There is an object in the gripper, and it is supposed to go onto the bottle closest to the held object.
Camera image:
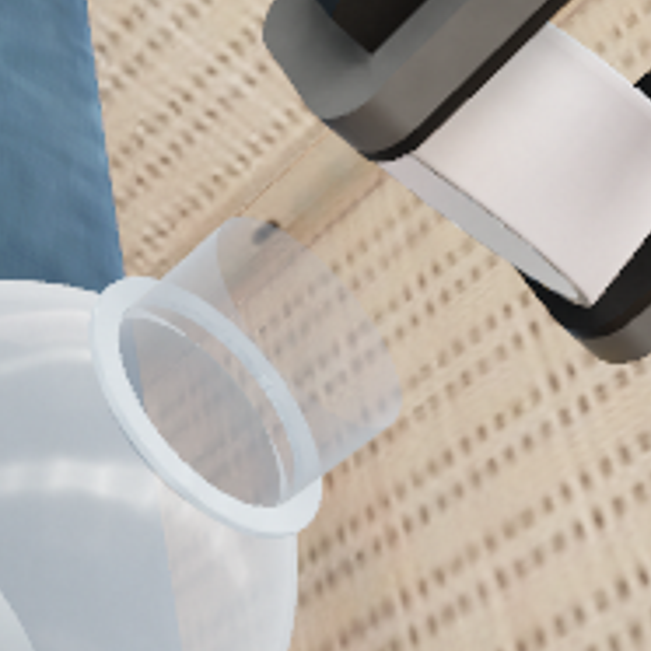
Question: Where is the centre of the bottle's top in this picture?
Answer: (214, 399)

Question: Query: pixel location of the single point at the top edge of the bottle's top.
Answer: (116, 279)

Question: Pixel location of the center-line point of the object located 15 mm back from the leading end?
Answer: (556, 71)

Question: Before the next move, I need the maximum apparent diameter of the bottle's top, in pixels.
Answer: 310 px

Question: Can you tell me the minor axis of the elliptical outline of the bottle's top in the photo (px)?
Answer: 146 px

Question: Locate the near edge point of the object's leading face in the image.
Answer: (452, 184)

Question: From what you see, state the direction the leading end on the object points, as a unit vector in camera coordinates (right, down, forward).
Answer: [-0.60, 0.79, 0.09]

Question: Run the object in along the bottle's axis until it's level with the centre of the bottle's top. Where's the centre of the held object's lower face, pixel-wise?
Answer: (212, 402)

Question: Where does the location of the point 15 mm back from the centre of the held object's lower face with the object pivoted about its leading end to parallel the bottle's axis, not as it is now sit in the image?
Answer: (585, 96)

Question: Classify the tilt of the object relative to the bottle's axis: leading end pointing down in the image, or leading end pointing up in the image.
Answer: Down

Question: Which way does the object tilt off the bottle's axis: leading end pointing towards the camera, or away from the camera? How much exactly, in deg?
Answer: Towards, 22°

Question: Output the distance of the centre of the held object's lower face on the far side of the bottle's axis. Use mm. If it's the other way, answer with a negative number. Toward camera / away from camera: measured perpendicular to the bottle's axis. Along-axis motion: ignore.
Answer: -0.6

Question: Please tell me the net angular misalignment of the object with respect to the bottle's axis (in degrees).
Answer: 25°
